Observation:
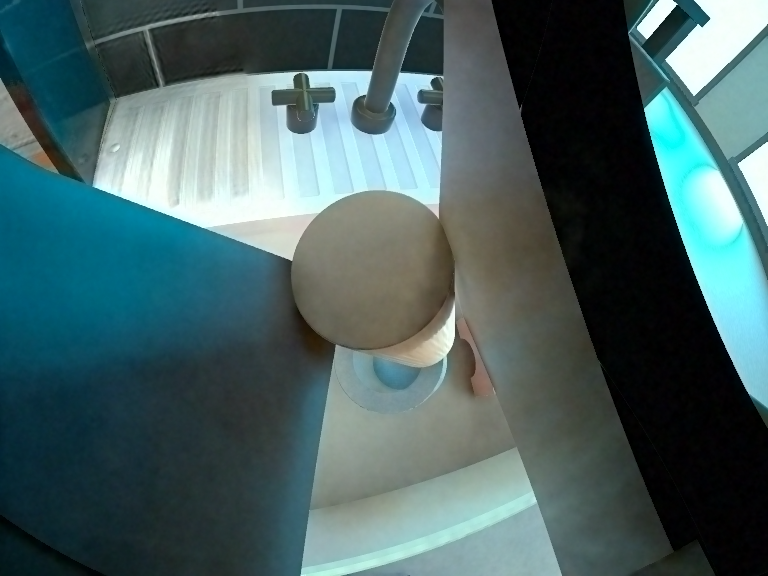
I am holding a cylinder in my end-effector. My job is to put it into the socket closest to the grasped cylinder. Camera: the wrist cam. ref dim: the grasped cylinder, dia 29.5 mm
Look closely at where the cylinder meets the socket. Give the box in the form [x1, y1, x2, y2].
[280, 220, 520, 460]
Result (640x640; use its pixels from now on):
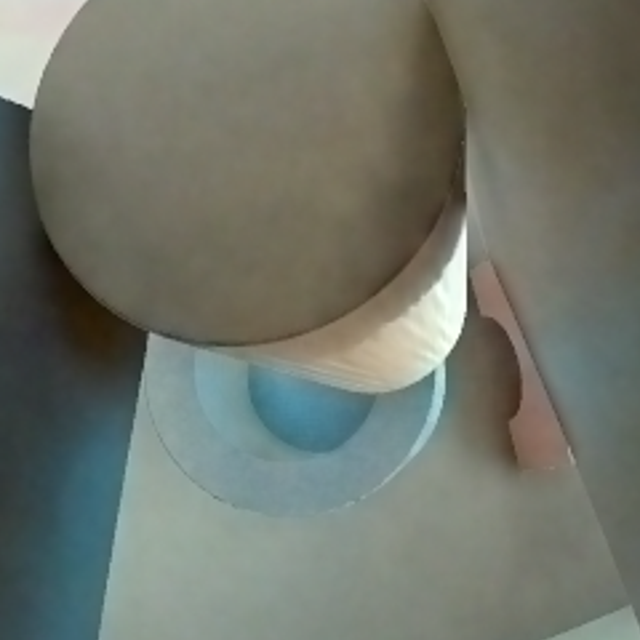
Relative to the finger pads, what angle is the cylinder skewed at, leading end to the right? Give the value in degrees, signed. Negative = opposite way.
-1
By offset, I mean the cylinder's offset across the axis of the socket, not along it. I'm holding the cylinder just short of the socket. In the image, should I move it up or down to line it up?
down
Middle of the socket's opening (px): x=286, y=367
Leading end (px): x=372, y=299
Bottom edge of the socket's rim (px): x=286, y=462
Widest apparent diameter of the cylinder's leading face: 187 px
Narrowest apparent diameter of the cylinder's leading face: 182 px
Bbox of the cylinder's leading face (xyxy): [280, 208, 465, 392]
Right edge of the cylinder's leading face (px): x=466, y=295
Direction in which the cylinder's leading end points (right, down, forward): [0.20, 0.25, 0.95]
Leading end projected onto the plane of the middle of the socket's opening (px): x=373, y=300
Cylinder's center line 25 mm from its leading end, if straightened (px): x=354, y=276
